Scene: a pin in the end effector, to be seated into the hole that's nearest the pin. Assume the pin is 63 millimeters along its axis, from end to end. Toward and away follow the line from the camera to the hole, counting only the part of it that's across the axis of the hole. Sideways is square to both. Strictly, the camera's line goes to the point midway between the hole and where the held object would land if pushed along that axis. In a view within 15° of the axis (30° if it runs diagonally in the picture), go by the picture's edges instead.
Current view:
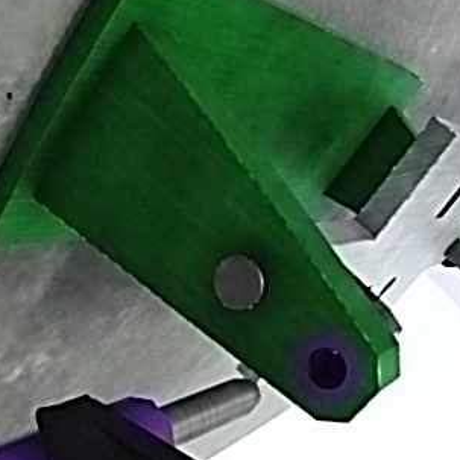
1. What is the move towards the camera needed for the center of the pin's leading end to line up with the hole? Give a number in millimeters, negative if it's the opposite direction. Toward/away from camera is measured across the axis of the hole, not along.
+1.7
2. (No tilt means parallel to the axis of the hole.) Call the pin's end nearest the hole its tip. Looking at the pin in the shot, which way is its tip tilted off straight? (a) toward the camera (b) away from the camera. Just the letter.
a
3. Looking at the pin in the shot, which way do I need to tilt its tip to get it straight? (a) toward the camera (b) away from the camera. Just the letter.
b
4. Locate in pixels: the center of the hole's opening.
(327, 368)
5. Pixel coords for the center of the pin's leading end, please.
(250, 392)
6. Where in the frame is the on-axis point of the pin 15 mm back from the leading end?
(200, 413)
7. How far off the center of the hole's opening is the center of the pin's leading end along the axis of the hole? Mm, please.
31.4 mm
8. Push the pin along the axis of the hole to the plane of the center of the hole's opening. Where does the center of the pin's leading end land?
(316, 361)
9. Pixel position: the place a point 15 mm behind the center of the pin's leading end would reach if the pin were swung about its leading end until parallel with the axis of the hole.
(209, 411)
